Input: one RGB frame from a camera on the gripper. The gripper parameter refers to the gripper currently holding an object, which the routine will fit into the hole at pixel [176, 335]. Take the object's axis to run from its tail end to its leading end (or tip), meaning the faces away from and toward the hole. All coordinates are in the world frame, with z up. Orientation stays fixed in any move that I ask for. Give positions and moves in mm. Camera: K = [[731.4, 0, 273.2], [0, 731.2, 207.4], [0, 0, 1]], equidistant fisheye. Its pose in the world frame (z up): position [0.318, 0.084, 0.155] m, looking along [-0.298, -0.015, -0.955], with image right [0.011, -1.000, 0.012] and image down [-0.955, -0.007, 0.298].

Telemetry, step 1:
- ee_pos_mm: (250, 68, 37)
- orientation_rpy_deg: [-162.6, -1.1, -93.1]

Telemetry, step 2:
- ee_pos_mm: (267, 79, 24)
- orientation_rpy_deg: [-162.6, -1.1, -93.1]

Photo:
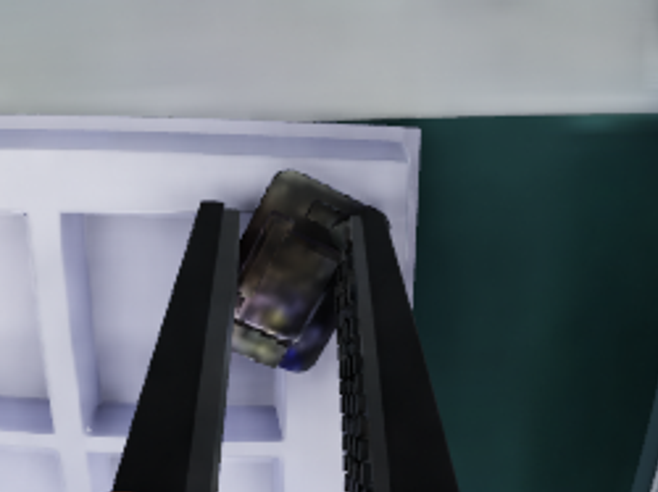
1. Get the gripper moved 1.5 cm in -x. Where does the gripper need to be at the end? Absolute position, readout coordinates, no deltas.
(252, 79, 24)
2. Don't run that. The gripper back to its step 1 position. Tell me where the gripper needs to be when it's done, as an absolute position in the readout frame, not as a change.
(250, 68, 37)
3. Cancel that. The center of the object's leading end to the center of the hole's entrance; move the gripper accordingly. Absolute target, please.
(252, 104, 22)
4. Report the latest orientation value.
[-162.6, -1.1, -93.1]
